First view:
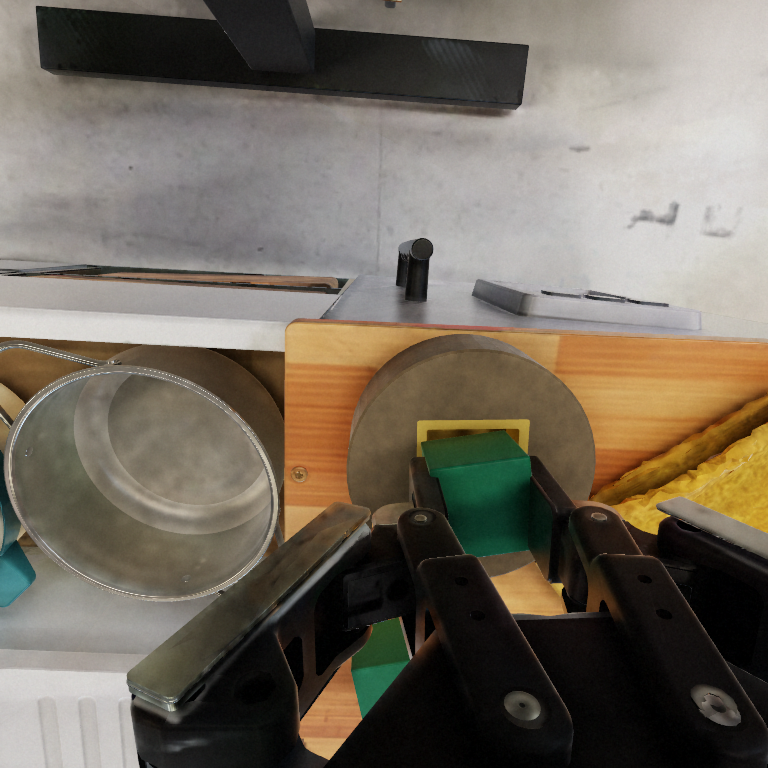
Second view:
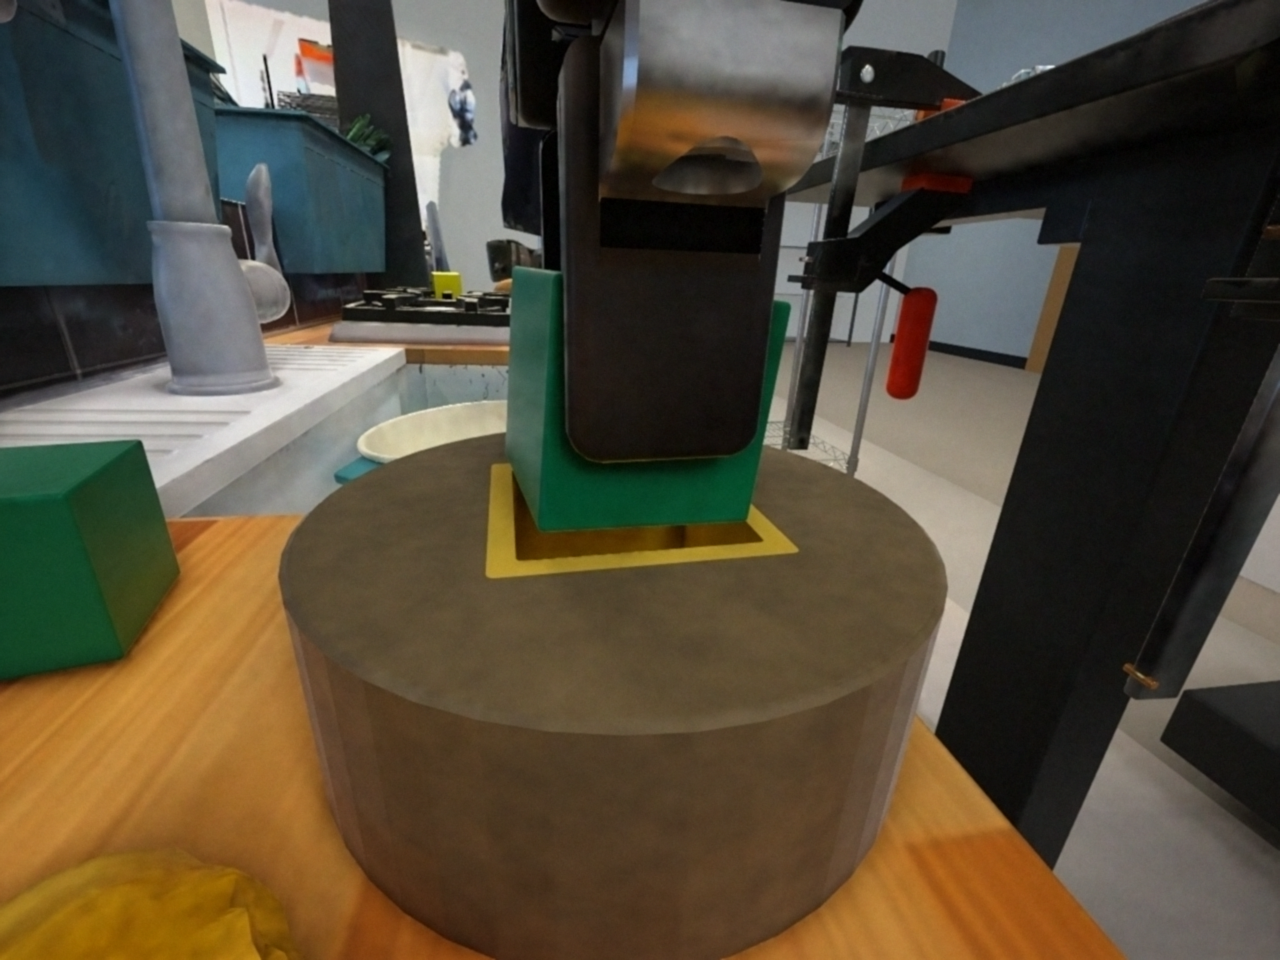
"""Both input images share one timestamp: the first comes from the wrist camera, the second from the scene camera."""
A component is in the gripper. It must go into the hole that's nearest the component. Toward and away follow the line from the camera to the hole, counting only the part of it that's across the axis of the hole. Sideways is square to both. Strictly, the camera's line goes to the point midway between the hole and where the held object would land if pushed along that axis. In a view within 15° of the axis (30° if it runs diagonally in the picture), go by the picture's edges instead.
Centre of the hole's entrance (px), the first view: (471, 472)
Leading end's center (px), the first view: (467, 475)
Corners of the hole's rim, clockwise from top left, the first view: (426, 429), (519, 428), (514, 512), (425, 513)
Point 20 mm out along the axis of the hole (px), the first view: (482, 498)
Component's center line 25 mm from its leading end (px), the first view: (482, 504)
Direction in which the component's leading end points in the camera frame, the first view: [-0.02, -0.18, 0.98]
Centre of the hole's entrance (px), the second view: (621, 501)
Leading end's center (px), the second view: (616, 486)
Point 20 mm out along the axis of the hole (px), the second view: (625, 366)
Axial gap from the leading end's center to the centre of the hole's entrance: 0.002 m
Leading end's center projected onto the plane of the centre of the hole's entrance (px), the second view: (615, 496)
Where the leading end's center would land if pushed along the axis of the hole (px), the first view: (466, 473)
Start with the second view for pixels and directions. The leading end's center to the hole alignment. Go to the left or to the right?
Right
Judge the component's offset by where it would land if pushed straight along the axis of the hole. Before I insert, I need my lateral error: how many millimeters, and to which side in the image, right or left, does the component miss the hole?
1 mm, left
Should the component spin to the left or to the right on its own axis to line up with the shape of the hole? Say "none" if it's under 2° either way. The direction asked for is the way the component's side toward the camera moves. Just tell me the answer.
Left
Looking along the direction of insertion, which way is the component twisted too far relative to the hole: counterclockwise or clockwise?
counterclockwise
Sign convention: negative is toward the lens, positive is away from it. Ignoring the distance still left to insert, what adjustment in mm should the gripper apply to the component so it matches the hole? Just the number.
-2
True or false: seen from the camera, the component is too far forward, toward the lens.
False
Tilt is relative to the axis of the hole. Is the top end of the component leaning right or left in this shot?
Right.
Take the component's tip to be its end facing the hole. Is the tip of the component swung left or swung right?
It's swung left.
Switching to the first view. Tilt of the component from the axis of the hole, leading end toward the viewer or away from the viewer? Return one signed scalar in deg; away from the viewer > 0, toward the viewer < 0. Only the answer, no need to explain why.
4
